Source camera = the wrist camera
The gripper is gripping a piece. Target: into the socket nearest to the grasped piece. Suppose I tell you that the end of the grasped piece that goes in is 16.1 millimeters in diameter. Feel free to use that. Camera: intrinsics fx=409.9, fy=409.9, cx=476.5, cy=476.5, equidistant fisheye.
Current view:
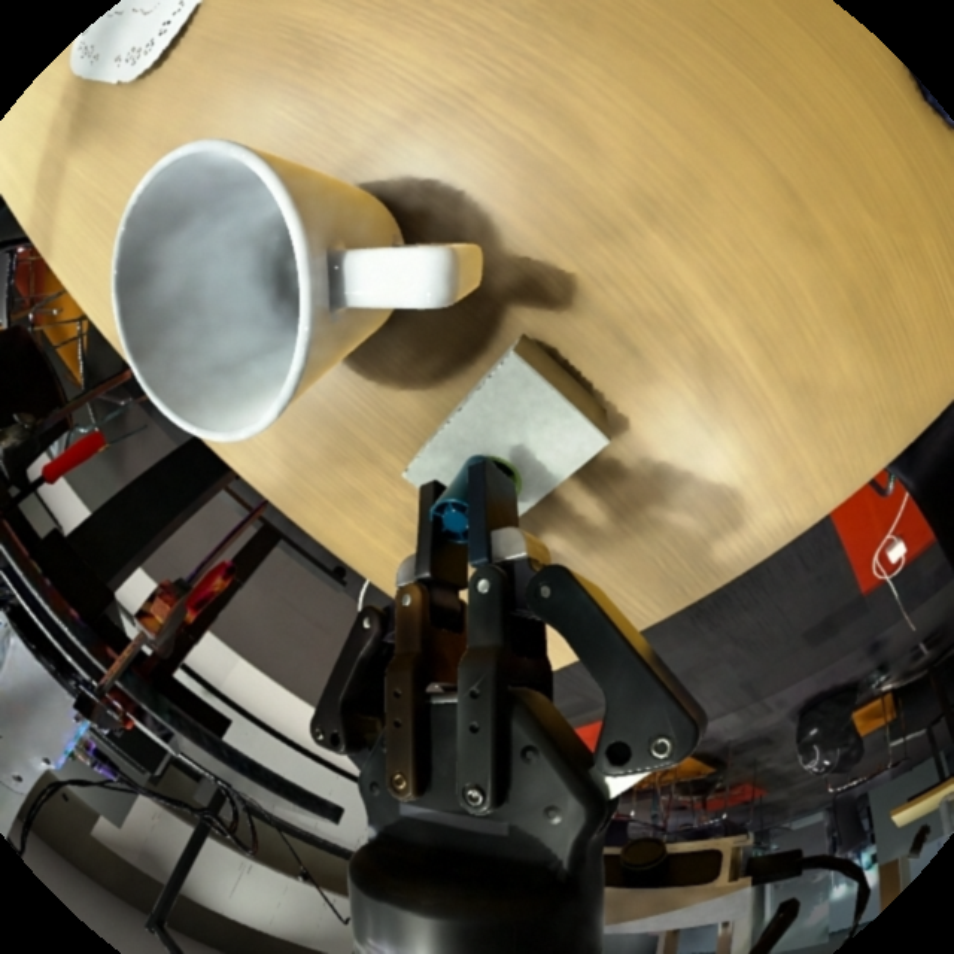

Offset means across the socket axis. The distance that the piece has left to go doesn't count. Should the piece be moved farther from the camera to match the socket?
Yes

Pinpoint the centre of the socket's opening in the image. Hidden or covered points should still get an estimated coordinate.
(492, 482)

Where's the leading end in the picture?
(480, 469)

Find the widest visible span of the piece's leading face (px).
35

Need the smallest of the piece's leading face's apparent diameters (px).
29

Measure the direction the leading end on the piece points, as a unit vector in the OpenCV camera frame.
[0.24, -0.51, 0.82]

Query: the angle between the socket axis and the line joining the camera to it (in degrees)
34

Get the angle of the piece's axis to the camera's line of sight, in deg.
33

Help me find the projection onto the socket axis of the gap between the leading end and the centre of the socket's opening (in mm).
2.5

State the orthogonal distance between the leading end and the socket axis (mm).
8.2
